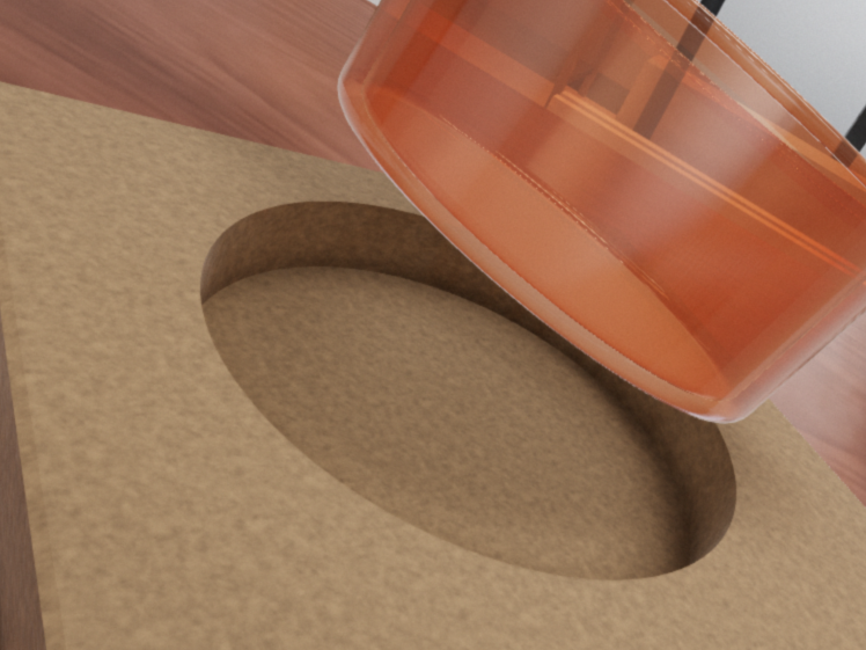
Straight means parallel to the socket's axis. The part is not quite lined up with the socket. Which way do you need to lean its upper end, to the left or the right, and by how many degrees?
To the left, 11°
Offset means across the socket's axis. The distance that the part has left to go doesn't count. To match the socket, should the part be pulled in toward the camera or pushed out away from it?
Pulled in
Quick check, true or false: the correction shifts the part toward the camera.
True
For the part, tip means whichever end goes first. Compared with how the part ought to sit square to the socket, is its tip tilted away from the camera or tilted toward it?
Toward it
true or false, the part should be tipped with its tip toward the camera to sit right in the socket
false
